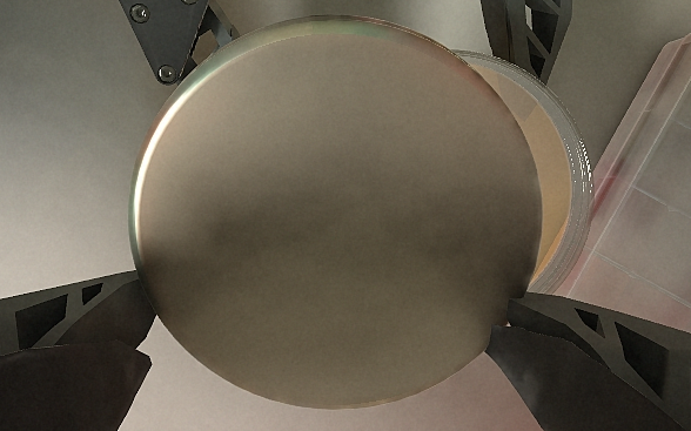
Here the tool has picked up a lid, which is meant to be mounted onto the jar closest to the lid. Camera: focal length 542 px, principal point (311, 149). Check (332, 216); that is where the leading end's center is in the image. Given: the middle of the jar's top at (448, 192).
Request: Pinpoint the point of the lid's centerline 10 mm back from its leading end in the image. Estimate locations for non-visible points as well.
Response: (332, 235)
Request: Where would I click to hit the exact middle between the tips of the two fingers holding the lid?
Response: (328, 312)
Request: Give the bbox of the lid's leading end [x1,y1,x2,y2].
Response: [137, 14, 531, 386]
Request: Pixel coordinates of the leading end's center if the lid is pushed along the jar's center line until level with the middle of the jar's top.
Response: (332, 200)
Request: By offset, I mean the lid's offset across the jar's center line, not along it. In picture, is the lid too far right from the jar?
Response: No
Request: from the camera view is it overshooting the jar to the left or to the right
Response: to the left
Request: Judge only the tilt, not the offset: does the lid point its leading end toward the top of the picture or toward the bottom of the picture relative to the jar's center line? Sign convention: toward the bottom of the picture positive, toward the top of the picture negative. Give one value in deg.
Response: -14
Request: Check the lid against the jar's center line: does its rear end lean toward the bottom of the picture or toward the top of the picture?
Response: Down
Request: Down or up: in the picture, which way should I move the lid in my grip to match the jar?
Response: up
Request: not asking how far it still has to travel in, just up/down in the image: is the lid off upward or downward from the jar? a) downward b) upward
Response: a
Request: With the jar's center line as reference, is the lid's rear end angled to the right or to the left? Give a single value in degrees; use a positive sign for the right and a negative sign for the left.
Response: 1
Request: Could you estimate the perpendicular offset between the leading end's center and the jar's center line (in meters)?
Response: 0.0327 m
